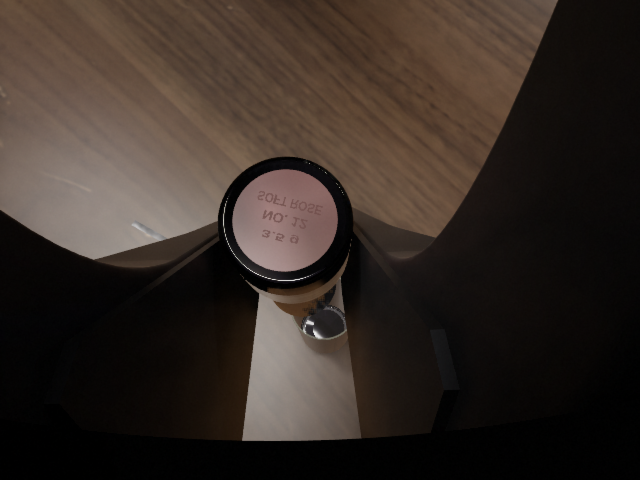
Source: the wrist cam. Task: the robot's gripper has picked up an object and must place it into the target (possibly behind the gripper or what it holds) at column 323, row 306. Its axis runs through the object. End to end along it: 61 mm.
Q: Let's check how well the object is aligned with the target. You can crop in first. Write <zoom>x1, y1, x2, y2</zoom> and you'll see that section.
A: <zoom>230, 180, 410, 360</zoom>
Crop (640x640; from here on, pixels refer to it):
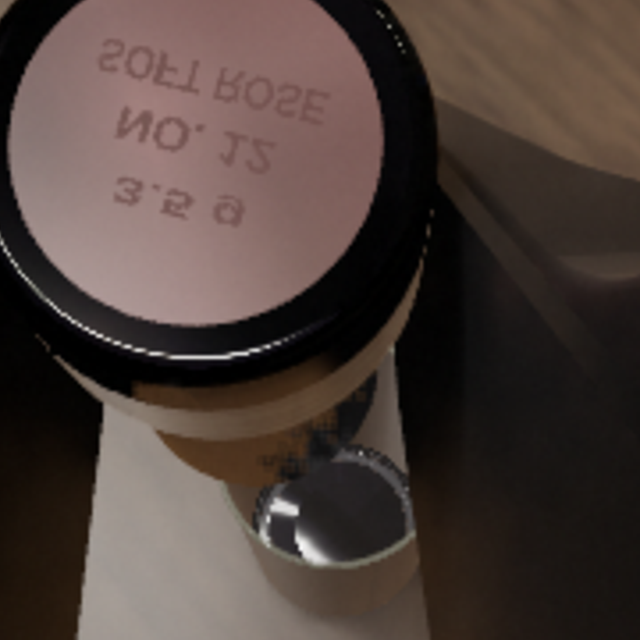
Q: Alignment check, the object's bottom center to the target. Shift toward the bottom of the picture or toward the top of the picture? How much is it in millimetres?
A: down, 1.1 mm
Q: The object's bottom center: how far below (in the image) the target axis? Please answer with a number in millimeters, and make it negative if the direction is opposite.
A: -1.1
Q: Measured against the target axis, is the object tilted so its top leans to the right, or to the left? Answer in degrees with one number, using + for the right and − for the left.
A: 0
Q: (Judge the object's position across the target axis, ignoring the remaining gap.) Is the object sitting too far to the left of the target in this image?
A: Yes
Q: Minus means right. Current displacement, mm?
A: 4.7 mm
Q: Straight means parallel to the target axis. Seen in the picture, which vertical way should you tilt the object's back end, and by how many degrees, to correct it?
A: Up, 3°
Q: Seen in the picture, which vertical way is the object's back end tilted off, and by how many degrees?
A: Down, 3°
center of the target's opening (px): [333, 448]
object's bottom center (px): [257, 366]
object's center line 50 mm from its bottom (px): [212, 201]
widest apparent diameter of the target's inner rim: 226 px
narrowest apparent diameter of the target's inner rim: 222 px
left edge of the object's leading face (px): [137, 366]
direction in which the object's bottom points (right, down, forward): [0.01, 0.21, 0.98]
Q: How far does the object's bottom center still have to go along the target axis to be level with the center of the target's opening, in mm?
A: Can't tell exactly when looking along the axis: probably 16 to 33 mm. A look from the side would settle it.
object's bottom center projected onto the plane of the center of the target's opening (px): [273, 434]
